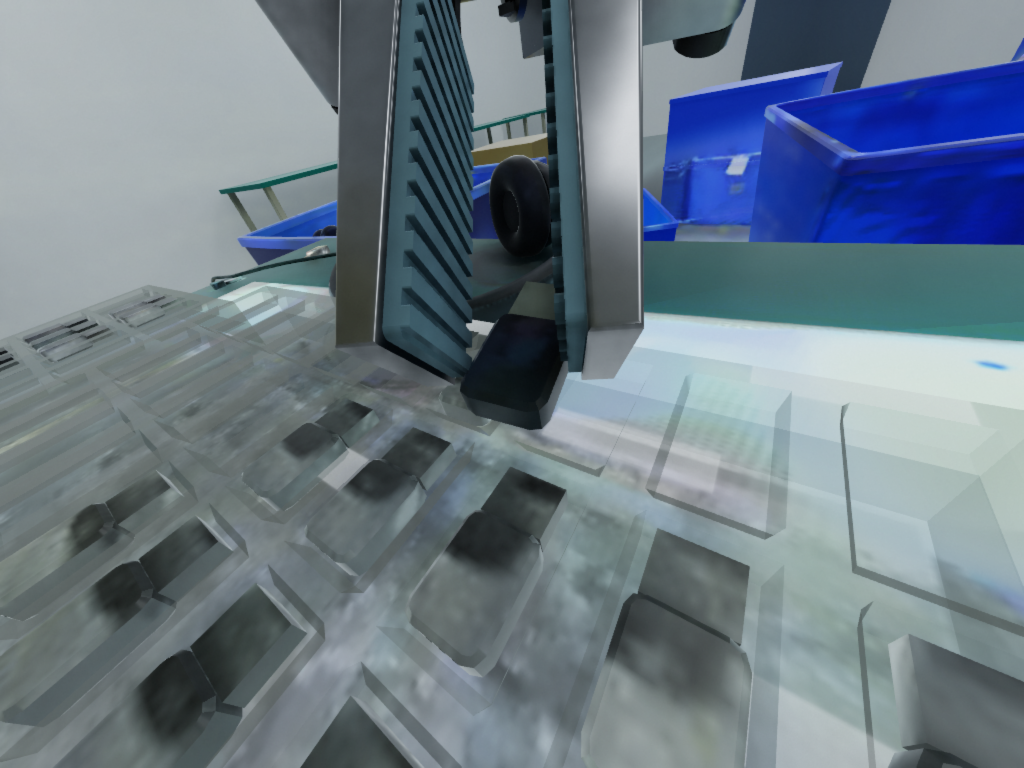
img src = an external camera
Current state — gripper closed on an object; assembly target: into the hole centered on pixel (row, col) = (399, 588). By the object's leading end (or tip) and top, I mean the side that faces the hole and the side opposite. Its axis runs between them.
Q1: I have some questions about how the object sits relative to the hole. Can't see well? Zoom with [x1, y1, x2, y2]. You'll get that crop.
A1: [290, 210, 770, 690]
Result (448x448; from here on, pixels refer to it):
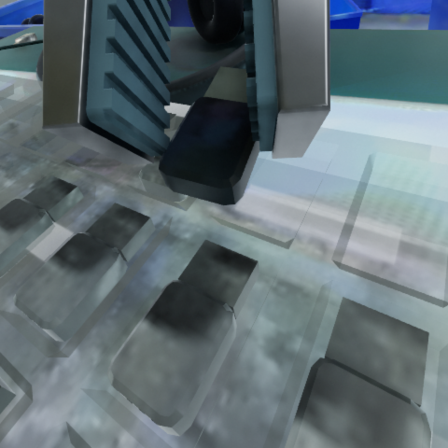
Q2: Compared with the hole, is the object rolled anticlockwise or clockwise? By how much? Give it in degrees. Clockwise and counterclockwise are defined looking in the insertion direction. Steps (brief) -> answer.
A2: Across its leading end, its midline runs from [193, 133] to [262, 146]
Matched to the hole, that would run from [196, 129] to [260, 150]
So it's rolled about 8° anticlockwise
So: 8° anticlockwise
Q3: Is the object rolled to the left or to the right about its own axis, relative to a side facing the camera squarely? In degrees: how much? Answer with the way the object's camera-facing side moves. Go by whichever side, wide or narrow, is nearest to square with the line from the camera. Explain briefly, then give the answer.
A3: Across its leading end, its midline runs from [193, 133] to [262, 146]
Square to the camera, that would run from [191, 145] to [263, 133]
So it's rolled about 26° to the left
So: 26° left
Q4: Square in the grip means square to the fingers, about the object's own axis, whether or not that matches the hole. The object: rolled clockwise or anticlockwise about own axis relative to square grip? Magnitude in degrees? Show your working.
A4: Across its leading end, its midline runs from [193, 133] to [262, 146]
Square in the fingers, that would run from [191, 141] to [264, 137]
So it's rolled about 18° clockwise
So: 18° clockwise
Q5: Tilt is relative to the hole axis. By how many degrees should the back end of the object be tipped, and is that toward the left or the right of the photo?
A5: 2°, toward the left.
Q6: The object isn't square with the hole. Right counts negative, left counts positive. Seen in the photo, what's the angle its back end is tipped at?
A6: -2°
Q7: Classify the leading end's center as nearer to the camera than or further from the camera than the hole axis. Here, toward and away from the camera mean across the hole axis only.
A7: Nearer
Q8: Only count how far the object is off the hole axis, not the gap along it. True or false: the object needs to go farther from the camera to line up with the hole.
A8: True
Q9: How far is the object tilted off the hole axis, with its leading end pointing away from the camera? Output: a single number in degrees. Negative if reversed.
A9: 13
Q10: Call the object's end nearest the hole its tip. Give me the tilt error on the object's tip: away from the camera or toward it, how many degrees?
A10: Away from the camera, 13°
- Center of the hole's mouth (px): [278, 177]
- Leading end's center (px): [226, 139]
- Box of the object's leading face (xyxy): [168, 88, 274, 207]
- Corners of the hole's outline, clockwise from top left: [269, 131], [339, 144], [291, 244], [208, 214]
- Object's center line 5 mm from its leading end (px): [224, 121]
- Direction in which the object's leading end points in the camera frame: [0.15, 0.60, 0.79]
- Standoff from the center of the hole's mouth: 18.3 mm
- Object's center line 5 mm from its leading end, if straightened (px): [223, 118]
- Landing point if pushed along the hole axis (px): [237, 203]
